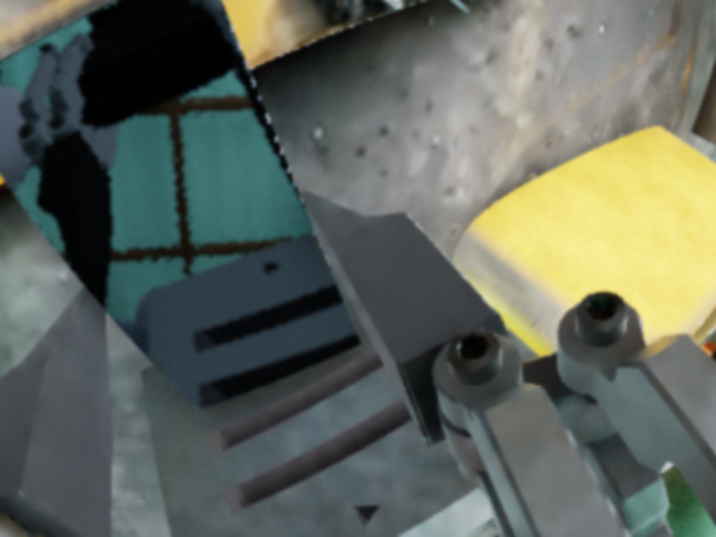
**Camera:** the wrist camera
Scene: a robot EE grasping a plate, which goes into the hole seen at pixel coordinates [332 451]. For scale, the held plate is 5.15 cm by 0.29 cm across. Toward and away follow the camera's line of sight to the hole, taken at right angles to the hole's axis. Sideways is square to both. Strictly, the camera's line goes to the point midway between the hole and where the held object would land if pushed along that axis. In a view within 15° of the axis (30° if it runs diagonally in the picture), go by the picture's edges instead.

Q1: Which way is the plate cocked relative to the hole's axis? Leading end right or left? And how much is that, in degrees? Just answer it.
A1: 0 degrees
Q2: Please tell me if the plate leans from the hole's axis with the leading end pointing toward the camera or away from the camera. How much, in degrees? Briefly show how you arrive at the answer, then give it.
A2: Leading end at [278, 376]
50 mm back along its center line: [203, 265]
If it were straight, that would be at [195, 254]
The difference has a component of 12.5 px toward the camera
At about 2.37 px/mm, that's 12.5 / 2.37 = 5.3 mm
Its tail end leans asin(5.3 / 50) = 6° that way, so its leading end points away from the camera
Final answer: away, 6 degrees
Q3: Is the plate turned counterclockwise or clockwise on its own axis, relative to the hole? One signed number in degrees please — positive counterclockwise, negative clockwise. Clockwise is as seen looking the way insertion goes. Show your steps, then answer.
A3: Across its leading end, its midline runs from [199, 406] to [358, 341]
Matched to the hole, that would run from [201, 413] to [354, 334]
So it's rolled about 6° clockwise
Final answer: -6
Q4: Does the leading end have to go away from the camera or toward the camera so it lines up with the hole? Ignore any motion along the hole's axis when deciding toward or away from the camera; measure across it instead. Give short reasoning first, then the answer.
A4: Leading end at [278, 376], hole at [332, 451]
Gap along the axis ≈ 6.0 mm
Pushed straight in, it lands at [285, 387]
Its miss has a component of 79.6 px away from the camera
Scale that way ≈ 2.84 px/mm
Offset = 79.6 / 2.84 = 28.0 mm
Final answer: toward
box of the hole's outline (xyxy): [234, 388, 432, 509]
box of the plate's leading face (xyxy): [199, 337, 360, 410]
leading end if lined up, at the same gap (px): [325, 442]
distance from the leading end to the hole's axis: 28.1 mm
